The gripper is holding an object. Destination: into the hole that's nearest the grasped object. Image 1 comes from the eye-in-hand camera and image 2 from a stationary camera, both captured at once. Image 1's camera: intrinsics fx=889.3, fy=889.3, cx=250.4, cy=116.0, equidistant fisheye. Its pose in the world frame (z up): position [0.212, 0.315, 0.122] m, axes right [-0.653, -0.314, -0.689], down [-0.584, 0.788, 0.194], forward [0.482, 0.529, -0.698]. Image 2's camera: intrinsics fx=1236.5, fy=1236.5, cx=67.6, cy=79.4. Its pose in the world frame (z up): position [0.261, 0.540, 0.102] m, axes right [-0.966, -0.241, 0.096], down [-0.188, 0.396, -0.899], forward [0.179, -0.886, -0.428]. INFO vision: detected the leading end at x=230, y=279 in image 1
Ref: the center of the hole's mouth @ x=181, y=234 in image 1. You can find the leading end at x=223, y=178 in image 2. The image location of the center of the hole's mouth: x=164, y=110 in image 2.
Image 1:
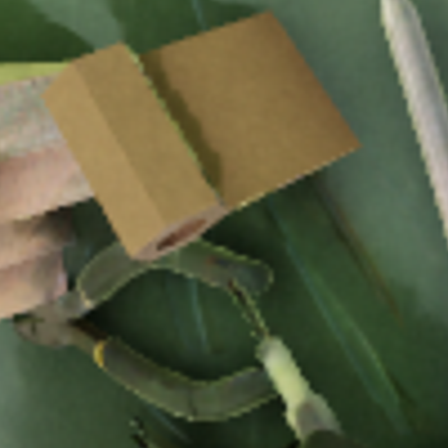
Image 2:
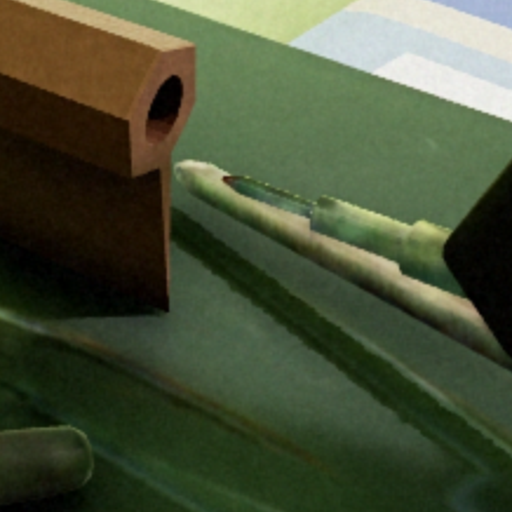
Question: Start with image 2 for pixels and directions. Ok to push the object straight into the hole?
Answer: No. Shift the object 5.1 mm toward the top of the picture and 1.2 mm nearer to the camera. Then slide it straight in.
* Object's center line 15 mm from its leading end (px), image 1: x=277, y=360
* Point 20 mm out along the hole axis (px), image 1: x=247, y=343
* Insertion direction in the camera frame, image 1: [-0.52, -0.81, 0.29]
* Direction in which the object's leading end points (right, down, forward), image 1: [-0.49, -0.82, 0.29]
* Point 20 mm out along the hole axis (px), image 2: x=317, y=166
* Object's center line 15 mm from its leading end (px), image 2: x=342, y=221
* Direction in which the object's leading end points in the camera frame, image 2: [-0.83, -0.29, 0.48]
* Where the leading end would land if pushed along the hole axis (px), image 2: x=153, y=151
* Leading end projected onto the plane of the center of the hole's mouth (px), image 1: x=200, y=229
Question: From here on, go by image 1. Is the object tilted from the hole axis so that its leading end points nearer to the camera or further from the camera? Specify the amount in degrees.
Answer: 0°
